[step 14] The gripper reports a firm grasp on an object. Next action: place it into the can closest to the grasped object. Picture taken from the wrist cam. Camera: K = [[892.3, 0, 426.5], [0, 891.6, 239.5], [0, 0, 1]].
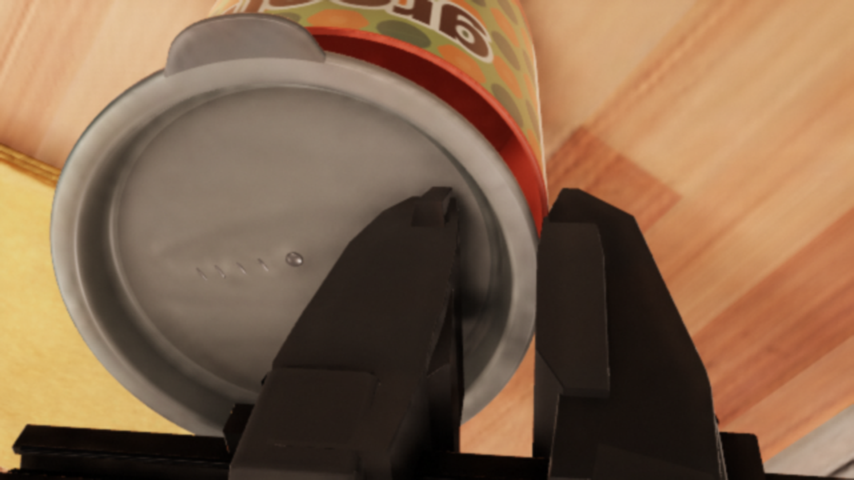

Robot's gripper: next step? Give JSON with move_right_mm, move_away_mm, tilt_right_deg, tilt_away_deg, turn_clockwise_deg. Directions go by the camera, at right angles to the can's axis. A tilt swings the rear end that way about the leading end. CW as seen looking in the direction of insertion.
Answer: {"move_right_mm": 3.3, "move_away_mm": 0.5, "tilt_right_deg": 1, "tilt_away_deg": 5, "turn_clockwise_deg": 0}
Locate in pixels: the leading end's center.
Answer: (304, 260)
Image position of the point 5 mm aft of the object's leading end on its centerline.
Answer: (297, 280)
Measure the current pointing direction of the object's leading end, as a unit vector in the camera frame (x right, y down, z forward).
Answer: [0.06, -0.52, 0.85]
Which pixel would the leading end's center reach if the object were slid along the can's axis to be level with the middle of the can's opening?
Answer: (315, 217)
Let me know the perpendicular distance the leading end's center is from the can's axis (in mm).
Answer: 3.4 mm
